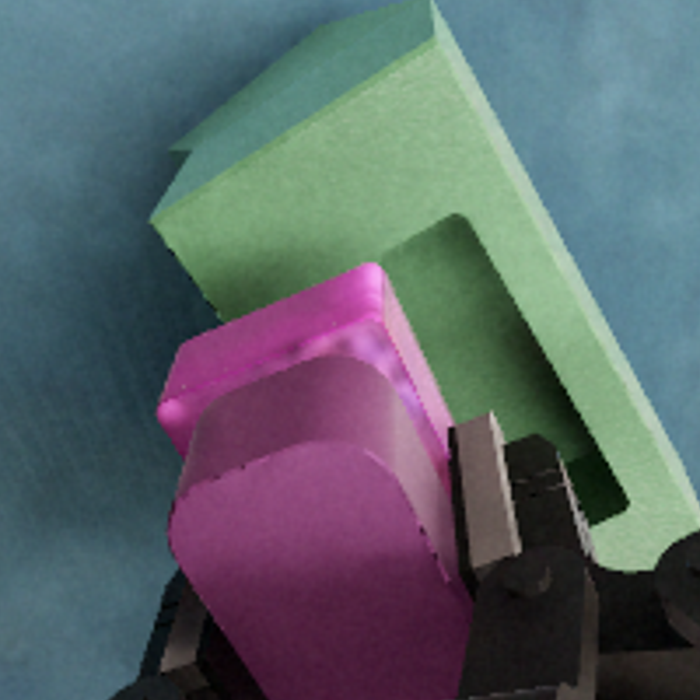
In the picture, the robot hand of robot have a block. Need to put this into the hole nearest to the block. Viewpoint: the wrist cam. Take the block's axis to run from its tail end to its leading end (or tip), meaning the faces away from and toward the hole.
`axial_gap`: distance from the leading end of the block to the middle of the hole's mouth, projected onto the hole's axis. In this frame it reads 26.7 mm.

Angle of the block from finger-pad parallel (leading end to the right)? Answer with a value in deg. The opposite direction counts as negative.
0

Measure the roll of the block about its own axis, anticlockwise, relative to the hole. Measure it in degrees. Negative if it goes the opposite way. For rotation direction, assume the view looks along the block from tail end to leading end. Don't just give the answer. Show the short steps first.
Across its leading end, its midline runs from x=272, y=513 to x=464, y=441
Matched to the hole, that would run from x=278, y=522 to x=458, y=430
So it's rolled about 7° clockwise
Answer: -7

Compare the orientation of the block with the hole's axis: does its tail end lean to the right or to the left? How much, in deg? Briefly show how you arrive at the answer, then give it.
Leading end at x=365, y=478
30 mm back along its center line: x=362, y=600
If it were straight, that would be at x=358, y=598
The difference has a component of 4.0 px to the right
At about 7.63 px/mm, that's 4.0 / 7.63 = 0.5 mm
Its tail end leans asin(0.5 / 30) = 1° that way, so its leading end points to the left
Answer: 1 degree right

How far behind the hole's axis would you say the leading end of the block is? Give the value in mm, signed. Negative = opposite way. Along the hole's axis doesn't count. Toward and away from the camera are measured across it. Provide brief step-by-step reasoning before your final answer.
Leading end at x=365, y=478, hole at x=464, y=414
Gap along the axis ≈ 26.7 mm
Pushed straight in, it lands at x=370, y=398
Its miss has a component of 19.1 px toward the viewer
Scale that way ≈ 5.02 px/mm
Offset = 19.1 / 5.02 = 3.8 mm
Answer: -3.8
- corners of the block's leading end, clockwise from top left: x=172, y=346, x=378, y=257, x=535, y=594, x=355, y=653
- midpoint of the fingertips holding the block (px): x=371, y=538
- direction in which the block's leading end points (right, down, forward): [0.04, -0.53, 0.85]
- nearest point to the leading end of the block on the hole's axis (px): x=473, y=496
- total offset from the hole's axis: 17.0 mm
